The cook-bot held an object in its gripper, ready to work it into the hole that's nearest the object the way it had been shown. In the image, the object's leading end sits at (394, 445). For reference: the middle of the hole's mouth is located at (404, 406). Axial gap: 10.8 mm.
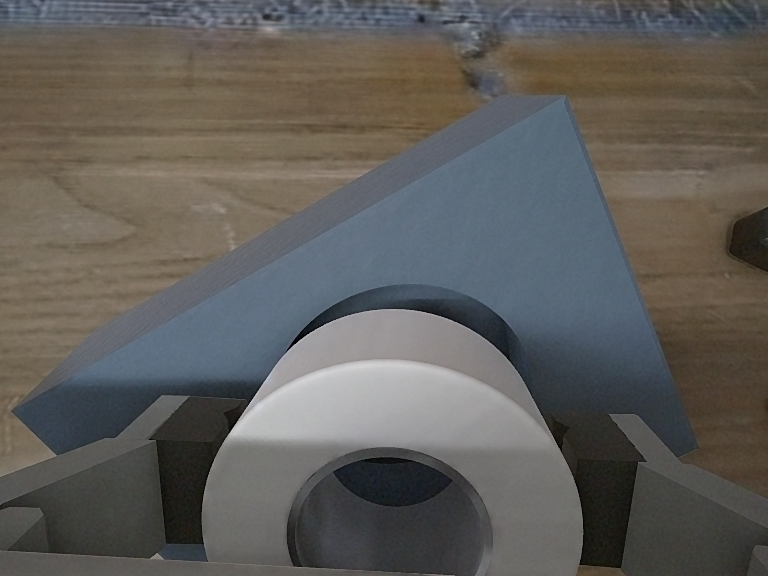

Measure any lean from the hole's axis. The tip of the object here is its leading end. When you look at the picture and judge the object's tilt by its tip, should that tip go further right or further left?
The tip should go further left.
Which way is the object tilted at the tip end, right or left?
Right
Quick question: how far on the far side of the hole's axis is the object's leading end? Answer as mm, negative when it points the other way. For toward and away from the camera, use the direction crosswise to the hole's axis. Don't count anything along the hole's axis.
+0.4
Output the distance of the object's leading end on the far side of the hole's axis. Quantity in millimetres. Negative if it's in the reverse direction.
+0.4
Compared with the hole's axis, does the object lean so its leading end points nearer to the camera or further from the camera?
Further
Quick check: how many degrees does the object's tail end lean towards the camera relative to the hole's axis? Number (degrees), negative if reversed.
+8.7
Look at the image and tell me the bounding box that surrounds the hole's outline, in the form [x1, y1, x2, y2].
[271, 284, 531, 508]
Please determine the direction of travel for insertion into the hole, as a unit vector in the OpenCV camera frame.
[-0.09, -0.36, 0.93]
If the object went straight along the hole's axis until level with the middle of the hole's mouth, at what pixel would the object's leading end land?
(388, 411)
